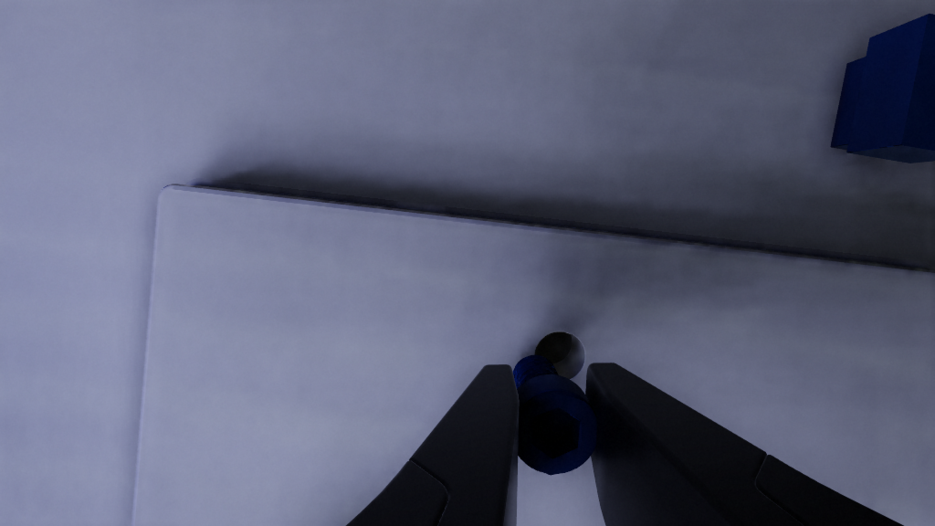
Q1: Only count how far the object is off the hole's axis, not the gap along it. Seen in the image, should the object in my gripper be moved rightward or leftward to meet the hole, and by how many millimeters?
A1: Rightward, 5 mm

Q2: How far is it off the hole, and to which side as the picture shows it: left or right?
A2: 5 mm to the left

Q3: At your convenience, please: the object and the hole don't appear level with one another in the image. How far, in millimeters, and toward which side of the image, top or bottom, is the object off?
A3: Toward the bottom, 3 mm

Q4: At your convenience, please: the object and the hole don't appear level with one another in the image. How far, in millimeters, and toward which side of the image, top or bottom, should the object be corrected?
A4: Toward the top, 3 mm

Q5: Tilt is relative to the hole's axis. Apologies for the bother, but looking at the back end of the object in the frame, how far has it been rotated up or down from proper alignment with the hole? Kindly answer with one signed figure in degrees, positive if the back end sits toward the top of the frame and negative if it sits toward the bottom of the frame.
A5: -3°
